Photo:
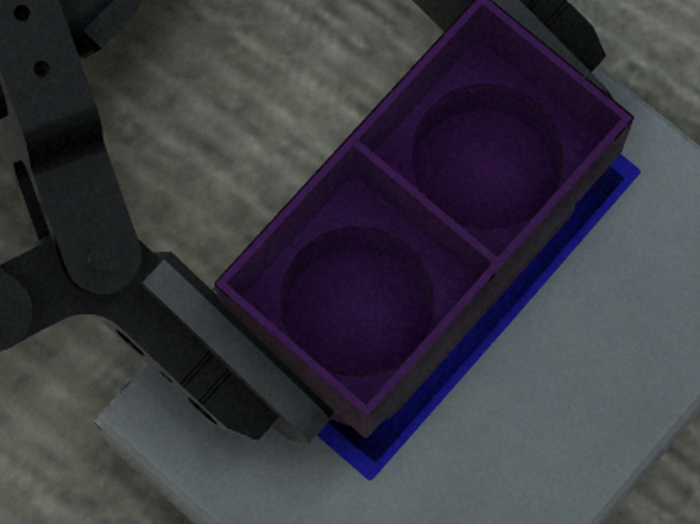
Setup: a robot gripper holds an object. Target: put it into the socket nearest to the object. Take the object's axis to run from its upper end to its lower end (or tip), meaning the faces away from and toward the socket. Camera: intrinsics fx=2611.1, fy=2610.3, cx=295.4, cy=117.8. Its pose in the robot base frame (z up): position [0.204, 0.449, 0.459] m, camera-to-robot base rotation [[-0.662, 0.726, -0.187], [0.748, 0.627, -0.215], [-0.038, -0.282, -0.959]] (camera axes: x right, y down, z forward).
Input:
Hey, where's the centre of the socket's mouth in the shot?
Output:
(427, 256)
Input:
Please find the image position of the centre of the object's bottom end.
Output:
(419, 260)
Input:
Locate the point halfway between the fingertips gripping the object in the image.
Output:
(442, 264)
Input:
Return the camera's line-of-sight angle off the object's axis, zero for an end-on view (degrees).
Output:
14
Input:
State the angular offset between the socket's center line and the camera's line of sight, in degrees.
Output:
13
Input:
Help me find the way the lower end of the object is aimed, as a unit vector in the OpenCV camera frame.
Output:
[0.02, 0.29, 0.96]
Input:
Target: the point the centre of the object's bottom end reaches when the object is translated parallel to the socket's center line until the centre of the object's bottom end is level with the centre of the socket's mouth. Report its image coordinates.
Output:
(419, 261)
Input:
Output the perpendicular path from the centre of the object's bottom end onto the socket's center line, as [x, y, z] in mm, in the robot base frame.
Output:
[-1.5, 0.5, 0.0]
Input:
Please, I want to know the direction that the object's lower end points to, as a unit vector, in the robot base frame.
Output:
[0.02, -0.01, -1.00]
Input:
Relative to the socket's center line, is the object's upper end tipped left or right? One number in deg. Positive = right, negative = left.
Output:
+1
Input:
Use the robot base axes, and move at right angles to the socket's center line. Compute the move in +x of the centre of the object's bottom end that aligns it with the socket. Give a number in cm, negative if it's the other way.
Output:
-0.15
